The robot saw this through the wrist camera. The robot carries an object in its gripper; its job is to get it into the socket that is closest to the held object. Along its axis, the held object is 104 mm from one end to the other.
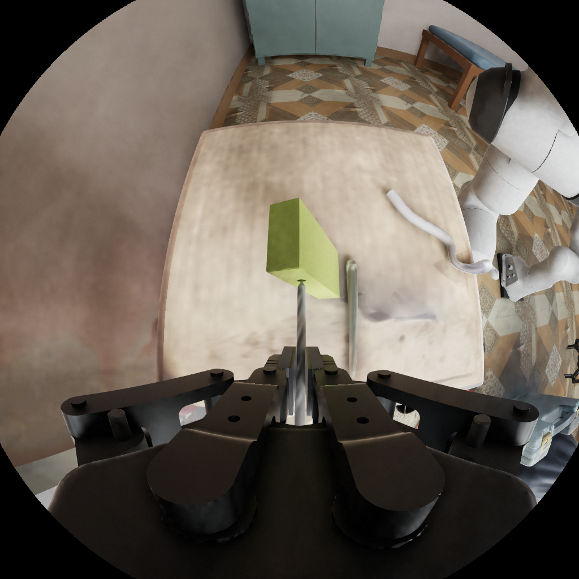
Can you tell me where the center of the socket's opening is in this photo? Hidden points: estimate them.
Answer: (301, 280)
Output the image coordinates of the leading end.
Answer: (301, 282)
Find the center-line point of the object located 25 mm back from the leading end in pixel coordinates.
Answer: (301, 320)
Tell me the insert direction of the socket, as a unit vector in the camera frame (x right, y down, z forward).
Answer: [0.02, -0.98, 0.21]
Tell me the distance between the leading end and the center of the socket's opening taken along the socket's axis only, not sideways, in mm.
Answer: 1
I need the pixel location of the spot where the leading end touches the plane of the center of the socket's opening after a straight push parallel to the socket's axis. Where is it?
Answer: (301, 280)
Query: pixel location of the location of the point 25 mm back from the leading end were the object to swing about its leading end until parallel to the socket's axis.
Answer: (301, 322)
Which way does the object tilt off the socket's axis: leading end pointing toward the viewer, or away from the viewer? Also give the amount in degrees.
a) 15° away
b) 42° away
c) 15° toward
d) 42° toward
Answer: a
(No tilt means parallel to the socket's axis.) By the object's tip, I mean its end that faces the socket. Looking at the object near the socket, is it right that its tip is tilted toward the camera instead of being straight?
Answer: No
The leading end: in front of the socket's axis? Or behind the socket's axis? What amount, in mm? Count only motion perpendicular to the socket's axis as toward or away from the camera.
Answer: Unclear from this view: probably between 4 mm in front and 8 mm behind. I'd look again from closer, or from another side.
